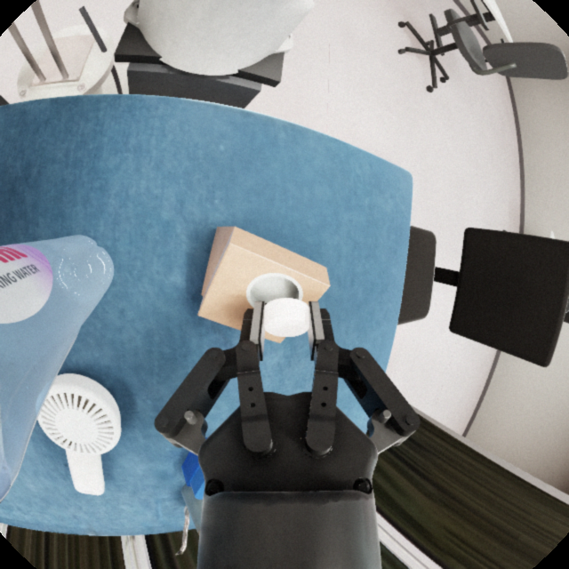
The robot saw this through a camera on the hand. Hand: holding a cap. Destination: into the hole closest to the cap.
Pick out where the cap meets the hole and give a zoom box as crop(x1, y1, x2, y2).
crop(250, 240, 360, 350)
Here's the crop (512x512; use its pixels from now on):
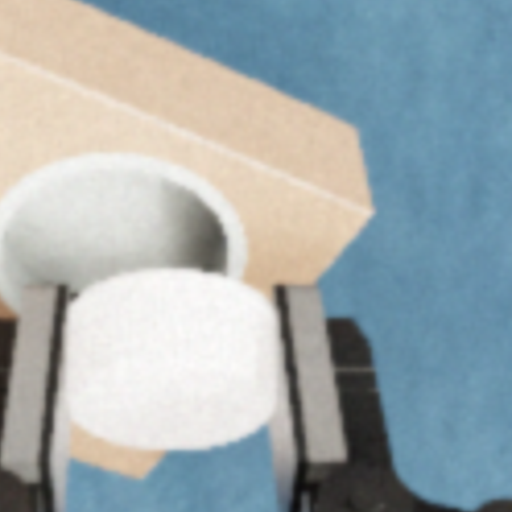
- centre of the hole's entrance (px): (114, 257)
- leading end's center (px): (170, 323)
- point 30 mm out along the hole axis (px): (110, 398)
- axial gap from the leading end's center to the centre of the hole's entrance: 1.6 cm
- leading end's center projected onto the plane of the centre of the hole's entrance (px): (169, 252)
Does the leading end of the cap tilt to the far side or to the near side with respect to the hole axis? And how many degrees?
near side, 14.8°
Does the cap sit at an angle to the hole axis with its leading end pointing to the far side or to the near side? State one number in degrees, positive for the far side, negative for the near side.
-14.8
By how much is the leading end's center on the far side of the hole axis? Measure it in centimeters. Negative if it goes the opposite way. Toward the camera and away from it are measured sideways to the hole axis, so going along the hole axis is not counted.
-0.1
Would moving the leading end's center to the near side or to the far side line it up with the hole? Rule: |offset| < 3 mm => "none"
none
